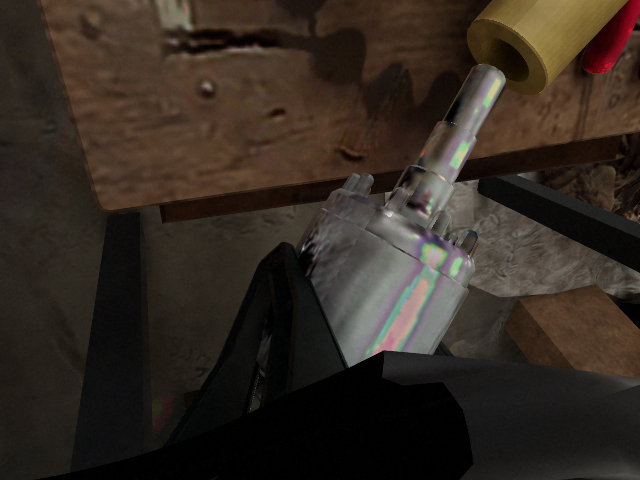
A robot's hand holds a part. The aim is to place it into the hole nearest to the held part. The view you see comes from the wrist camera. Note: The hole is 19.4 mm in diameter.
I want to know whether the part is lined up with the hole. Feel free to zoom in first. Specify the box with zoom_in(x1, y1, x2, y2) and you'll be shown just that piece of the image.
zoom_in(270, 0, 640, 370)
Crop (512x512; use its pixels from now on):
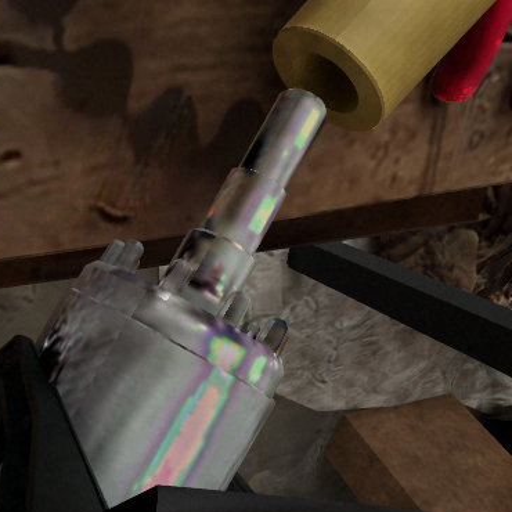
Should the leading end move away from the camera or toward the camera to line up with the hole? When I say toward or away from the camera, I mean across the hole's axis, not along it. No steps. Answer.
Away
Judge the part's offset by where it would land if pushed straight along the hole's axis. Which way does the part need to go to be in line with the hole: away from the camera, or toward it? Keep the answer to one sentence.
It needs to go away from the camera.
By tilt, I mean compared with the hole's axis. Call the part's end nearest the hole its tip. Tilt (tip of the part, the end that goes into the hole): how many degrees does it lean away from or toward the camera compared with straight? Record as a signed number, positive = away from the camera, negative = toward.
2°
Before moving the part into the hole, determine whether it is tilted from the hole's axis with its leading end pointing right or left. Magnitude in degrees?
Left, 14 deg
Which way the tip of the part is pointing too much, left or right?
It points too much to the left.
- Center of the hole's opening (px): [324, 83]
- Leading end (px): [304, 101]
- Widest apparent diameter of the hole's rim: 81 px
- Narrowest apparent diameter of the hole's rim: 41 px
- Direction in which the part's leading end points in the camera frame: [0.49, -0.87, -0.04]
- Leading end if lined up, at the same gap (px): [295, 114]
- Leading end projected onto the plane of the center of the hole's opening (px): [335, 67]
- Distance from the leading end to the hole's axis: 8.7 mm
